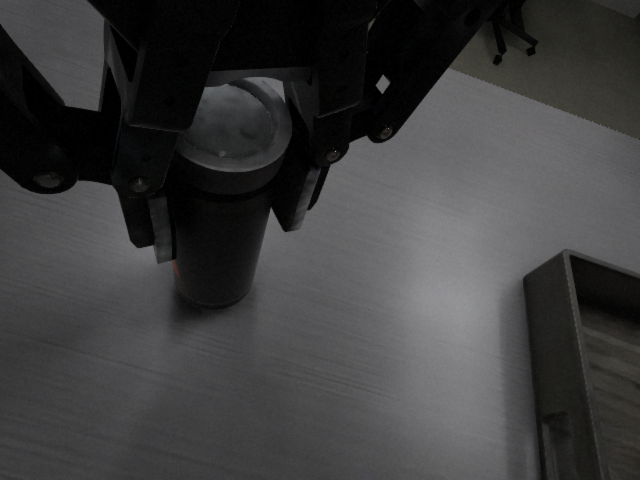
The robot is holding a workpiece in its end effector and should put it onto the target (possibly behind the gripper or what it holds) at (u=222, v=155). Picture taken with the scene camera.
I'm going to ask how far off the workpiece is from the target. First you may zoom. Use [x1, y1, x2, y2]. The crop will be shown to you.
[150, 30, 370, 250]
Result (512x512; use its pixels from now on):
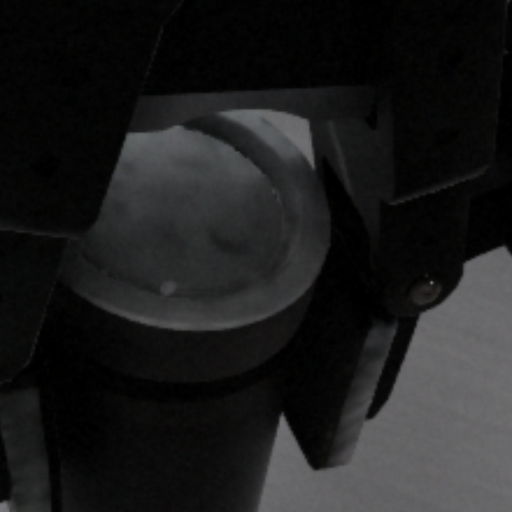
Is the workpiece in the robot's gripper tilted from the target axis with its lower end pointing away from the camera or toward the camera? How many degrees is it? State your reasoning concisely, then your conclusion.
If it were straight, the workpiece would be seen about 45° from end-on
It's seen about 39° from end-on
Its tail end leans 45 - 39 = 6° toward the camera, so its lower end points away from the camera
So: away, 6 degrees
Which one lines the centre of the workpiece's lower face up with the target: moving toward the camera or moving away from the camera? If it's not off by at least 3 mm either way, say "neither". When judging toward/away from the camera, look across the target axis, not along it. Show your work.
Lower end at (170, 259), target at (167, 292)
Gap along the axis ≈ 6.4 mm
Pushed straight on, it lands at (168, 291)
Its miss has a component of 1.3 px away from the camera
Scale that way ≈ 5.05 px/mm
Offset = 1.3 / 5.05 = 0.3 mm
So: neither
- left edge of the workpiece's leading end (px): (16, 236)
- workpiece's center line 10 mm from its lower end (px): (177, 211)
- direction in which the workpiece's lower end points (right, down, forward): [-0.30, 0.42, 0.85]
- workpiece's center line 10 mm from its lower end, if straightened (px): (174, 204)
